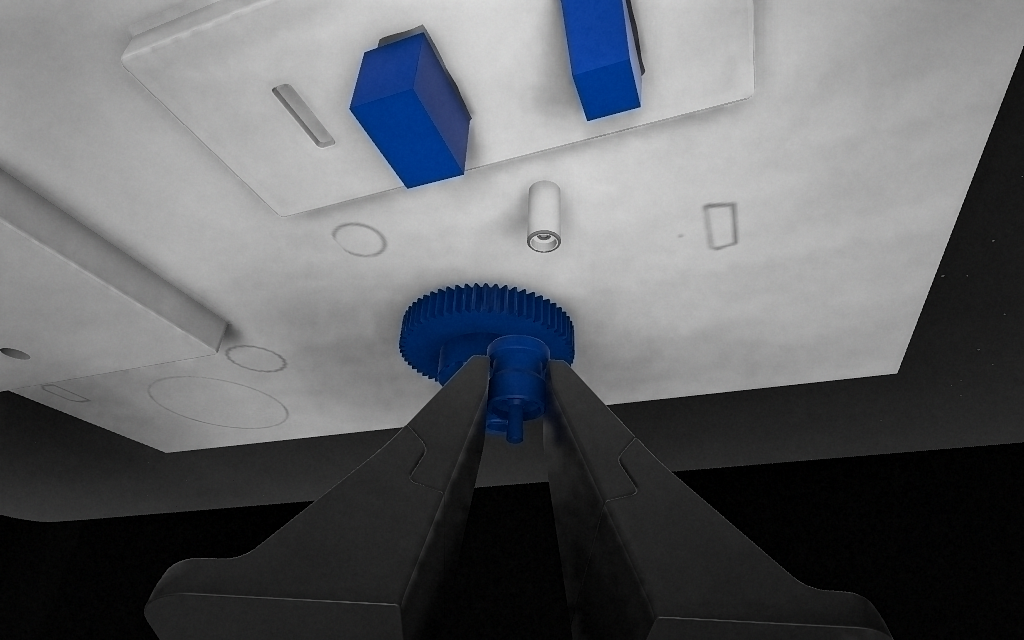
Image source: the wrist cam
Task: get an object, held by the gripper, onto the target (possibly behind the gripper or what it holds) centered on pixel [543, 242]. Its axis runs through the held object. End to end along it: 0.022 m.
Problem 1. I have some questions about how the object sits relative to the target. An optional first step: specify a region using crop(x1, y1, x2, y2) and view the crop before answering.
crop(360, 220, 650, 510)
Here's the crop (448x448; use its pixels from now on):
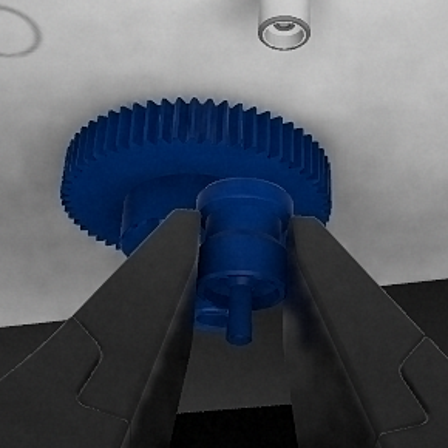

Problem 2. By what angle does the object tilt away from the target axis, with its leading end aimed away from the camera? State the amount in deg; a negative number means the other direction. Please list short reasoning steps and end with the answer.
If it were straight, the object would be seen about 62° from end-on
It's seen about 60° from end-on
Its rear end leans 62 - 60 = 2° nearer to the camera, so its leading end points further from the camera
=> 2

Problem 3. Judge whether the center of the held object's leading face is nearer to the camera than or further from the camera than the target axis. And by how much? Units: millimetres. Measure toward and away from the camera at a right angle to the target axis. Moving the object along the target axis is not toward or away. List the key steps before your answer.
Leading end at [244, 200], target at [284, 35]
Gap along the axis ≈ 26.6 mm
Pushed straight on, it lands at [249, 59]
Its miss has a component of 24.7 px further from the camera
Scale that way ≈ 3.81 px/mm
Offset = 24.7 / 3.81 = 6.5 mm
=> 6.5 mm further
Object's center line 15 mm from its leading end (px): [241, 292]
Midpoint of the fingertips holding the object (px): [249, 230]
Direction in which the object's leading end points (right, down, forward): [0.04, -0.84, 0.54]
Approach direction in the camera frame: [0.04, -0.85, 0.52]
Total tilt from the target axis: 1 degree
